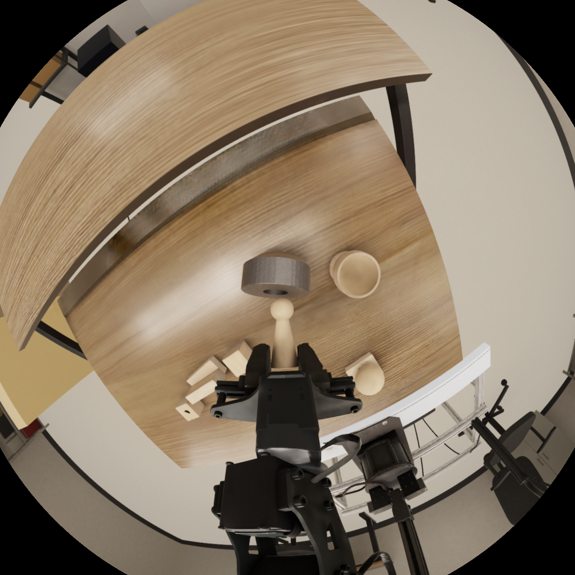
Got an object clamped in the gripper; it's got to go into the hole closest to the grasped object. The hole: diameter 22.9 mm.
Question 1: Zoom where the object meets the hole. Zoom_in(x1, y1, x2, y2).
zoom_in(220, 270, 340, 390)
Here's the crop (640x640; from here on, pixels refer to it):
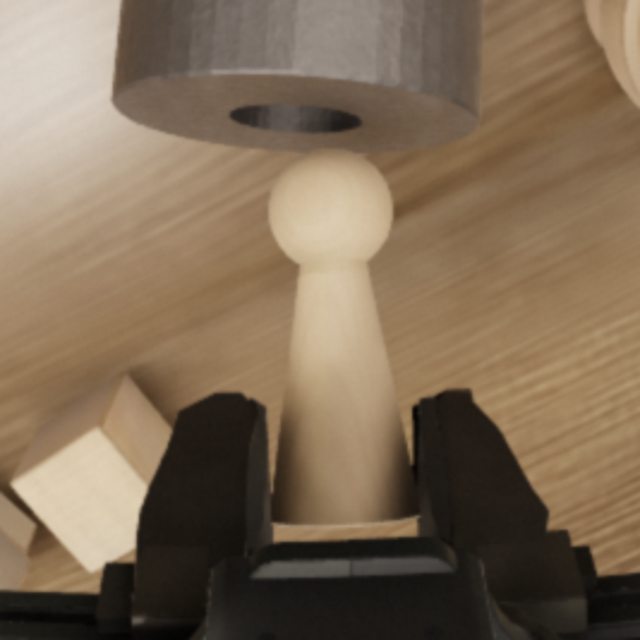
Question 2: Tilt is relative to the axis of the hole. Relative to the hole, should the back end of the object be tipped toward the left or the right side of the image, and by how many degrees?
Toward the left side, 5 degrees
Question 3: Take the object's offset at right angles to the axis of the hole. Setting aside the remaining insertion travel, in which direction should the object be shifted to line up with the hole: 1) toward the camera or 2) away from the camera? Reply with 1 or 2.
2
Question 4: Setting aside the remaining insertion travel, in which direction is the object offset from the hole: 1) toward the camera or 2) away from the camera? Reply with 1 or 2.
1
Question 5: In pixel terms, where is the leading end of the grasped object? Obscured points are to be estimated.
(327, 149)
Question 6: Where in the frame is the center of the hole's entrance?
(295, 119)
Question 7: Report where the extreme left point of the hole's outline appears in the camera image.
(228, 115)
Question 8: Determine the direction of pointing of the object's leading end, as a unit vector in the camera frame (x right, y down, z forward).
[-0.05, -0.97, 0.24]
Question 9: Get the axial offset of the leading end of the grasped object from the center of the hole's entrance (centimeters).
0.6 cm
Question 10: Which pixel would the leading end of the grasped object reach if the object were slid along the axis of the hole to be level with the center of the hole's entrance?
(329, 113)
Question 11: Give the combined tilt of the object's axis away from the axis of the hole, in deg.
6 degrees
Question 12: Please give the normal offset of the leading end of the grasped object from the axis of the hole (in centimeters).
0.8 cm
